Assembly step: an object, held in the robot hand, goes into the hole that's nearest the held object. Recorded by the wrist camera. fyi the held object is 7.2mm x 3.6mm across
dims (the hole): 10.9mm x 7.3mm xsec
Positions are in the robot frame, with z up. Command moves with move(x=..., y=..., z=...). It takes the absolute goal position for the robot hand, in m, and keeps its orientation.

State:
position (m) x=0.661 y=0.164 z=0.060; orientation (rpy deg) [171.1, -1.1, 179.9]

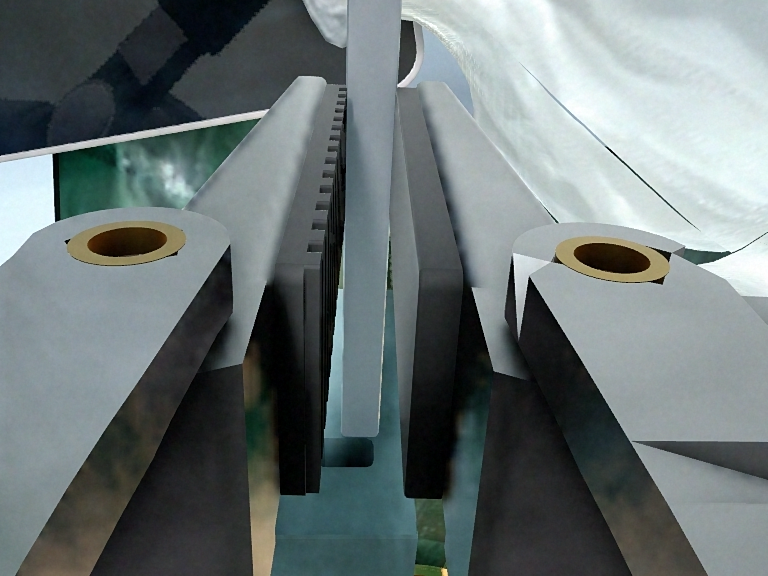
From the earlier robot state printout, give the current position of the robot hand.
x=0.661 y=0.164 z=0.060
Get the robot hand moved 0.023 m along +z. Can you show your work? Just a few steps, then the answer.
Now at x=0.661 y=0.164 z=0.060
Move by x=0.000 y=0.000 z=0.023
x: 0.661 + 0.000 = 0.661
y: 0.164 + 0.000 = 0.164
z: 0.060 + 0.023 = 0.083
So: move(x=0.661, y=0.164, z=0.083)
